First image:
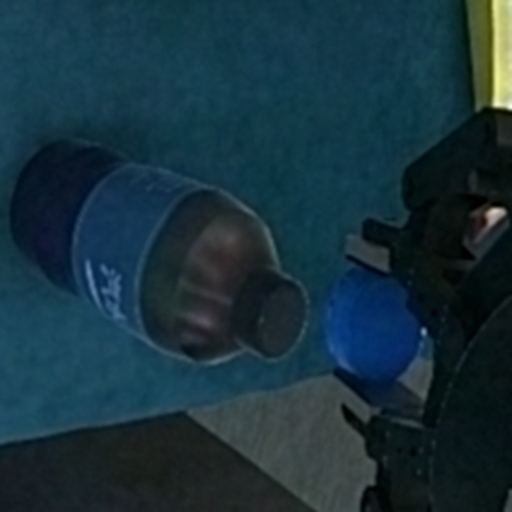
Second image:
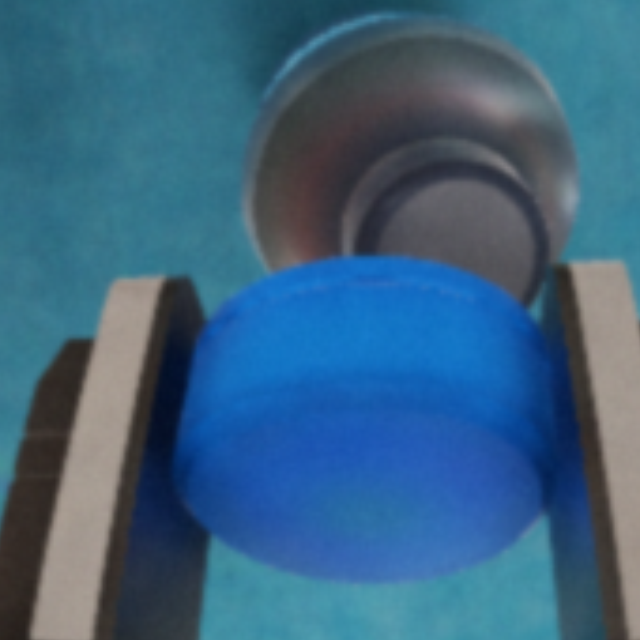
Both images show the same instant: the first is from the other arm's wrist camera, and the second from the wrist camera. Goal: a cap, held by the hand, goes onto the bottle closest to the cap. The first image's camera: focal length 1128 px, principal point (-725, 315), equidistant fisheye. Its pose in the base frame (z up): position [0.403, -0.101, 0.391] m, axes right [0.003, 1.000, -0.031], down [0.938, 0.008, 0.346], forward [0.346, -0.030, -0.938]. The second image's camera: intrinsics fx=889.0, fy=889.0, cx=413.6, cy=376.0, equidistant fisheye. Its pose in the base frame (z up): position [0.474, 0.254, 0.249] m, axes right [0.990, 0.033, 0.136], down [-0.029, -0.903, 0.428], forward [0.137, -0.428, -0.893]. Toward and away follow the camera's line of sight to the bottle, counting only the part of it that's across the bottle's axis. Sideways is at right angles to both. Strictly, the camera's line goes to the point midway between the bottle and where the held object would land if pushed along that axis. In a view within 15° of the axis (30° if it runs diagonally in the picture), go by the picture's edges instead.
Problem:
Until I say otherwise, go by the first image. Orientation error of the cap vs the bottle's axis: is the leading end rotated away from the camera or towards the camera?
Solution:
away
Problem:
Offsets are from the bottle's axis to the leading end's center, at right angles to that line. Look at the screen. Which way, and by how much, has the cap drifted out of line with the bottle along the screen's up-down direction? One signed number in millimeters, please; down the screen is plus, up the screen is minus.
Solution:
-14.3 mm
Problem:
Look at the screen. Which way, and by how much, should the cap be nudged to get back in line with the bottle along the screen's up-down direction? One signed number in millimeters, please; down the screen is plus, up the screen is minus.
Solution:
+14.3 mm
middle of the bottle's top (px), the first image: (284, 322)
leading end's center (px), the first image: (368, 317)
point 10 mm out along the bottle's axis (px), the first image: (304, 333)
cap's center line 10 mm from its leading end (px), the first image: (382, 325)
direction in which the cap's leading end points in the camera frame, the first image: [0.45, -0.22, 0.86]
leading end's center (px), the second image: (371, 377)
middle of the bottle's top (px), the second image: (455, 262)
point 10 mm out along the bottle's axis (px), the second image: (469, 286)
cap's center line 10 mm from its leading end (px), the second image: (369, 463)
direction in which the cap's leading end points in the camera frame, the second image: [-0.02, -0.77, 0.64]
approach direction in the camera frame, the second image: [-0.14, -0.43, 0.89]
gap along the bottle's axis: 35.5 mm
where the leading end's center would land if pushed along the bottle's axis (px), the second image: (346, 263)
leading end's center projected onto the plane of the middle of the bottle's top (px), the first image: (295, 278)
